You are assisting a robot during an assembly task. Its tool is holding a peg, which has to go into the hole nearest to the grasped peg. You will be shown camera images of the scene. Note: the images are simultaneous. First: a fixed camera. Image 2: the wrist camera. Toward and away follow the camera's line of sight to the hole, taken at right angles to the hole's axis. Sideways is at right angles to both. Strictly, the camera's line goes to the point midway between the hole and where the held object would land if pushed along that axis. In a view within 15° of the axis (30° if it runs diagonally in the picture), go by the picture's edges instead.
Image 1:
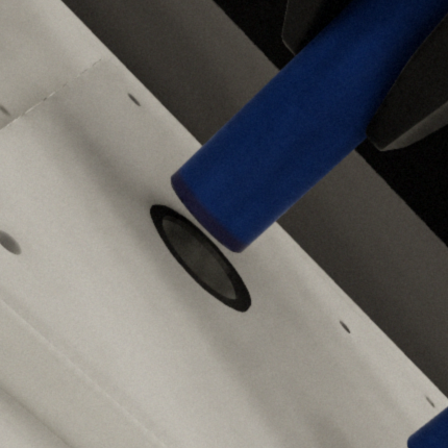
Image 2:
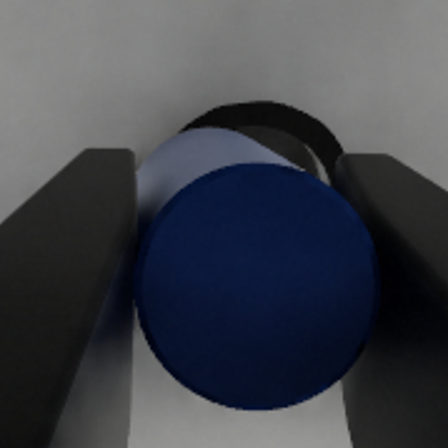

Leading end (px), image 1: (204, 216)
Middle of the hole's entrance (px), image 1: (201, 257)
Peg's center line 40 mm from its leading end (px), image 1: (399, 33)
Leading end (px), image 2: (209, 207)
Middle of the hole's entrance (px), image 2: (252, 208)
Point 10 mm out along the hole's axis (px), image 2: (264, 226)
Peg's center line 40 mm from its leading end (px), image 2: (244, 262)
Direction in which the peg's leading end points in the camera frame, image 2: [-0.01, 0.01, 1.00]
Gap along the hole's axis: 4.2 mm
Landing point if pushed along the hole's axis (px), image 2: (205, 200)
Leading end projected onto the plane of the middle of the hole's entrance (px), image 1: (185, 234)

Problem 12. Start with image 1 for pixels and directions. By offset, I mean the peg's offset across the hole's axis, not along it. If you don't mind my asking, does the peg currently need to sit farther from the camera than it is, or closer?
closer

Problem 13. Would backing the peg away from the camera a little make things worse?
Yes

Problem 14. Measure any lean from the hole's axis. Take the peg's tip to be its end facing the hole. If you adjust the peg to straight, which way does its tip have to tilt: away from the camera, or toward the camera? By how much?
Away from the camera, 5 degrees

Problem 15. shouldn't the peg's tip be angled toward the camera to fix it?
no

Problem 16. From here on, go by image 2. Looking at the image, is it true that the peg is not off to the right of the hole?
Yes
